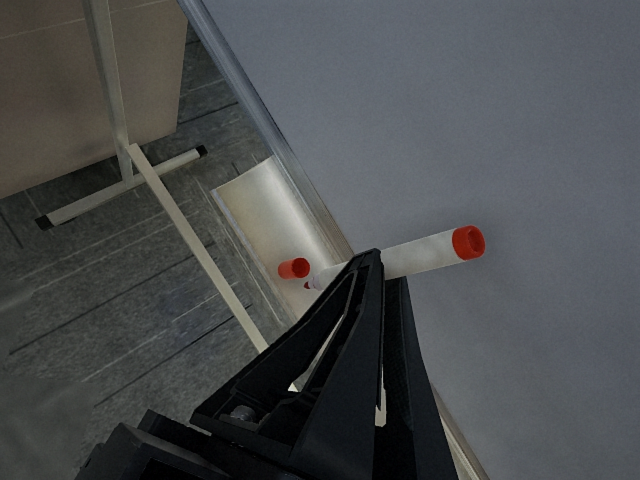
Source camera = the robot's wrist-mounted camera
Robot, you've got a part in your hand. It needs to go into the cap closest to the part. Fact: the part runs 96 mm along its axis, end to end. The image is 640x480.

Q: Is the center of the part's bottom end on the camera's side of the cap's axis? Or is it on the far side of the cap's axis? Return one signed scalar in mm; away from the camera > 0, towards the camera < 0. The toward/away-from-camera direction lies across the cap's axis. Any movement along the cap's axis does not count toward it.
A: 1
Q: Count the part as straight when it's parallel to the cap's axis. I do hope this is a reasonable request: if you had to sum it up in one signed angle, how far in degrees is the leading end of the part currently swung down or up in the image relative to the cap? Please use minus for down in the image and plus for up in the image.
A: -6.0°
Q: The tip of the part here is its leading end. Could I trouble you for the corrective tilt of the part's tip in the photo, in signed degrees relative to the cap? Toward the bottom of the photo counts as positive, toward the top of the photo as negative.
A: -6.0°
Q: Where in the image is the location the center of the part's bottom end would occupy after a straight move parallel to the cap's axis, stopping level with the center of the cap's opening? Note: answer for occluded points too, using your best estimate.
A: [303, 286]
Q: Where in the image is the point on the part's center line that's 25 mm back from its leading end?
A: [334, 278]
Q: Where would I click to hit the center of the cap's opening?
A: [300, 267]
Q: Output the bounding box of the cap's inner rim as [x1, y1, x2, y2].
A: [292, 258, 308, 276]
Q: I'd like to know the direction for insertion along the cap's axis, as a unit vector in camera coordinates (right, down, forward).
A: [-0.41, 0.13, 0.90]
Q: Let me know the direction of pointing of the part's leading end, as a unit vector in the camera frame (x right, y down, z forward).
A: [-0.56, 0.24, 0.79]
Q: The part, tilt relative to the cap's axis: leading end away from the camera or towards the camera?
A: Towards
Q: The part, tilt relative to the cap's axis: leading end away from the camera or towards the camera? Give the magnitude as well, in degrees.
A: 11.3 degrees towards
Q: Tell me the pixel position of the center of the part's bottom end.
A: [304, 286]
